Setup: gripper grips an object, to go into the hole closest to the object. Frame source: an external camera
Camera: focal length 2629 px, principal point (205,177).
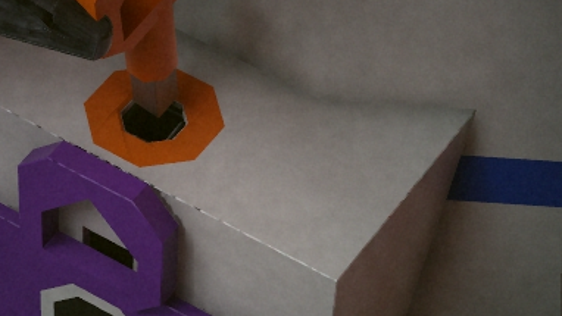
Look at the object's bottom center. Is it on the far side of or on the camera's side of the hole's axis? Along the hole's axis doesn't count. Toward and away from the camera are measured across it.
Far side
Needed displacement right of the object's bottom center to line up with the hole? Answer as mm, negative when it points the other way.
-0.5
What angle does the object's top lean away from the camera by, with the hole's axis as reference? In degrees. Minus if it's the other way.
-15
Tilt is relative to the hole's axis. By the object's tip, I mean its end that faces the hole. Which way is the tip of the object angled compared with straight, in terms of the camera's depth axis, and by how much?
Away from the camera, 15°
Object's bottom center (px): (156,103)
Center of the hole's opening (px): (154,114)
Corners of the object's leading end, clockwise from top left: (154,85), (176,100), (158,121), (136,105)
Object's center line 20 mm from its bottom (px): (152,63)
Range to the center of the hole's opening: 63.2 cm
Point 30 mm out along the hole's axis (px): (156,27)
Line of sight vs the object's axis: 28 degrees
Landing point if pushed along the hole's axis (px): (156,110)
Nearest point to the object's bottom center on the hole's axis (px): (154,108)
